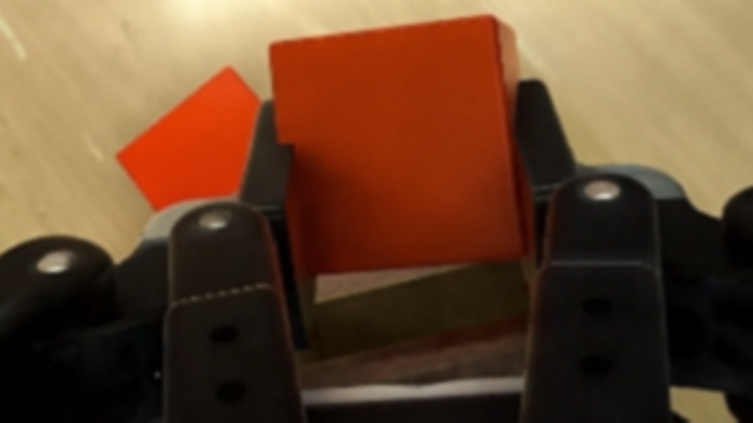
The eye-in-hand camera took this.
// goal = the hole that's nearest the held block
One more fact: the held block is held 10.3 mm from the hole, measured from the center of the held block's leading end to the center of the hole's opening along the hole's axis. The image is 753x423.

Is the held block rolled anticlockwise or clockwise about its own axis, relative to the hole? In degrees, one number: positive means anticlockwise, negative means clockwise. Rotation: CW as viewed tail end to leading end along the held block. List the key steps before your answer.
Across its leading end, its midline runs from (315, 265) to (535, 248)
Matched to the hole, that would run from (312, 267) to (535, 246)
So it's rolled about 7° clockwise
=> -7

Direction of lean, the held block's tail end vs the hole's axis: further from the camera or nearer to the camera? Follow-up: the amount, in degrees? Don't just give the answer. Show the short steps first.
If it were straight, the held block would be seen about 77° from end-on
It's seen about 84° from end-on
Its tail end leans 84 - 77 = 7° further from the camera, so its leading end points nearer to the camera
=> Further, 7 deg

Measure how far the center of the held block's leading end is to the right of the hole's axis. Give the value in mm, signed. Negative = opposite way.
+4.1

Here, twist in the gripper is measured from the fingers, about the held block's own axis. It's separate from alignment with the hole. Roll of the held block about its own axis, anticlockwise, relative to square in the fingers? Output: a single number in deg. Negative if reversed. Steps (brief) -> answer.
Across its leading end, its midline runs from (315, 265) to (535, 248)
Square in the fingers, that would run from (312, 268) to (535, 246)
So it's rolled about 10° clockwise
=> -10

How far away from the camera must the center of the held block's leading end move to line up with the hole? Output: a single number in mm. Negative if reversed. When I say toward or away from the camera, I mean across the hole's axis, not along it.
+13.8

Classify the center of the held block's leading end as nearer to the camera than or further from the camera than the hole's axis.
Nearer

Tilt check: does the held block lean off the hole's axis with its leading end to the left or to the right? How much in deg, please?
Left, 9 deg

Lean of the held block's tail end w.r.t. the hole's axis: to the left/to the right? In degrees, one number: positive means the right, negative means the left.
+9
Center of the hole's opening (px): (408, 307)
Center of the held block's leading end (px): (422, 257)
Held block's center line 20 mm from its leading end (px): (406, 119)
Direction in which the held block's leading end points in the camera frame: [0.11, 0.98, -0.14]
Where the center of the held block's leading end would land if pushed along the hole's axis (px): (441, 326)
